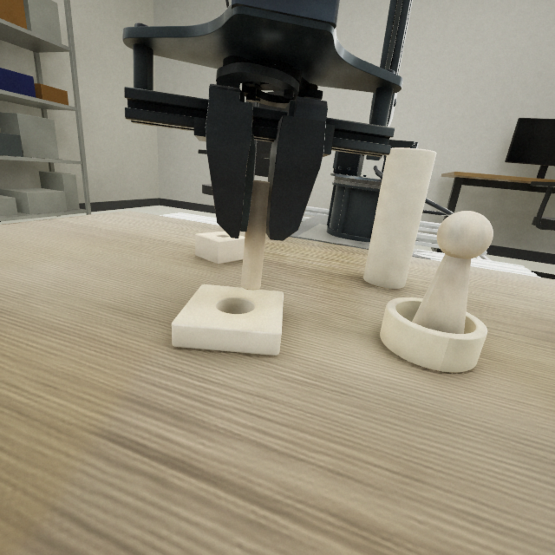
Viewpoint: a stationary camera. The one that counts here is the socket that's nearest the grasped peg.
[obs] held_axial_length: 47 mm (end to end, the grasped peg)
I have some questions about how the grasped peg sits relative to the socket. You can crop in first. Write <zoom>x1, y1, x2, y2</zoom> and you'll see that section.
<zoom>180, 230, 300, 350</zoom>
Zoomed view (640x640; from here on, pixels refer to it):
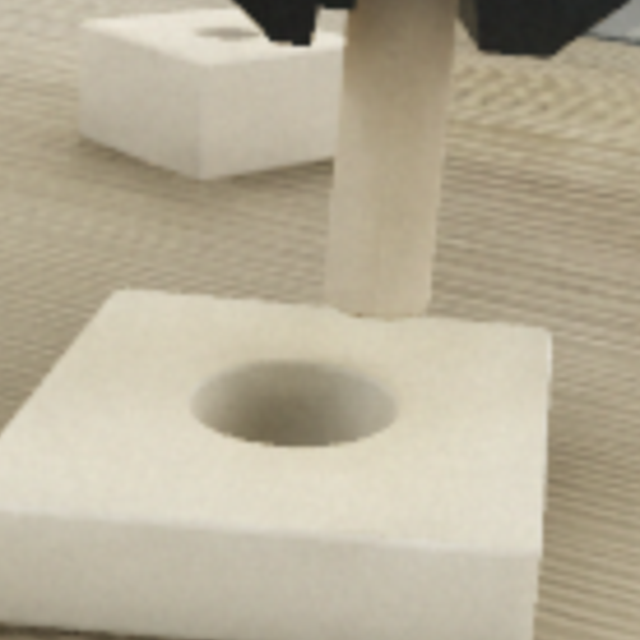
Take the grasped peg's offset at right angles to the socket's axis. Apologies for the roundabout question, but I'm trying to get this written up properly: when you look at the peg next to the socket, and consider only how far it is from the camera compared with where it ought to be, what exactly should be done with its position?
Move it closer to the camera
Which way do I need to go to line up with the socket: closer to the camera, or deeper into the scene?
Closer to the camera.
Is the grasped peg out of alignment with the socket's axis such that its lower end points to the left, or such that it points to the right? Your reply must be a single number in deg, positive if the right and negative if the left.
-1
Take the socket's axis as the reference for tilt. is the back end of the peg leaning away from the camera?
yes
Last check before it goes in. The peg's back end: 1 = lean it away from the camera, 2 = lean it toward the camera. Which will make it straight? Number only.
2
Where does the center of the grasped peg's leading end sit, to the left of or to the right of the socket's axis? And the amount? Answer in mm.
right, 6.4 mm
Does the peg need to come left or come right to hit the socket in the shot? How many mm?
Left, 6.4 mm
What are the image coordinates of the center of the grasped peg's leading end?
[375, 306]
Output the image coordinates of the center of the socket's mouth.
[294, 398]
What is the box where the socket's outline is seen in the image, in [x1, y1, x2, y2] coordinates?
[189, 358, 397, 444]
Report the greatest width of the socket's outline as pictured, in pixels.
208 px
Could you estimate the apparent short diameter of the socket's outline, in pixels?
85 px
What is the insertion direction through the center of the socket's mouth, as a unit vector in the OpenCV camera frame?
[-0.09, 0.94, 0.32]
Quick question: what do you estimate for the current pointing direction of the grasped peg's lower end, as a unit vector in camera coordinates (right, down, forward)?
[-0.11, 0.96, 0.26]
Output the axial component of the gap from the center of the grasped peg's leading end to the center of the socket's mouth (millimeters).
8.2 mm
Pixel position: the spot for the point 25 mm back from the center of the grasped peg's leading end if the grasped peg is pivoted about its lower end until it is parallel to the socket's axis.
[395, 17]
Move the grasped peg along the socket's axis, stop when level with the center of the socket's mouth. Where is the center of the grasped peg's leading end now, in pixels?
[369, 393]
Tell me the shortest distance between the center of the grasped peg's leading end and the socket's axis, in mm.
6.6 mm
